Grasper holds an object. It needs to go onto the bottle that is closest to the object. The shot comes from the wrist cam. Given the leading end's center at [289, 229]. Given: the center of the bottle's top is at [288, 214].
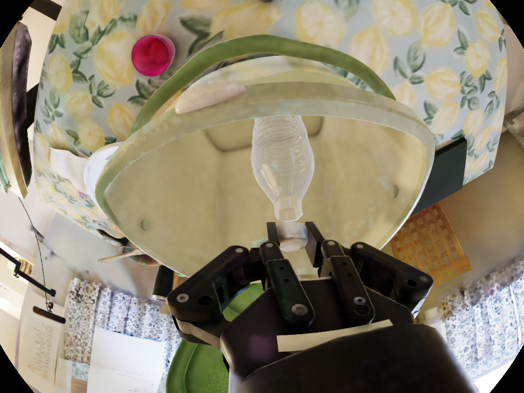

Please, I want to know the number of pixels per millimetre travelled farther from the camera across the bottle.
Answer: 0.7

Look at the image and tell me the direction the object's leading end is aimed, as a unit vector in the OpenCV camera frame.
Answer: [-0.01, -0.78, 0.62]

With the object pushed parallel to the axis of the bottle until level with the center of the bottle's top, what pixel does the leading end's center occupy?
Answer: [289, 221]

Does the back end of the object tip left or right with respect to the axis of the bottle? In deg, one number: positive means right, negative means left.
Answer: 0.4

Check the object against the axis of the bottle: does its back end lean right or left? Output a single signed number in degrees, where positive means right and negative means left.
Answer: 0.4

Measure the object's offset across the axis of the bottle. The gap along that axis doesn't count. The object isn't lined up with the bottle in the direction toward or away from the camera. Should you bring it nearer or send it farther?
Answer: Nearer

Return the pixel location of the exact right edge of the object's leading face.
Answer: [306, 227]

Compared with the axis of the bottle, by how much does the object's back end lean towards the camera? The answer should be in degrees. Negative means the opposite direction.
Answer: -0.7

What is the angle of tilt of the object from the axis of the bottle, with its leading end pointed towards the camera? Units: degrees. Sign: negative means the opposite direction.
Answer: 0.7

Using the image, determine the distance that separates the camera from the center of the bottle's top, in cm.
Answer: 16.8 cm

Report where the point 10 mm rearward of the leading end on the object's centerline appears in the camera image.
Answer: [290, 240]
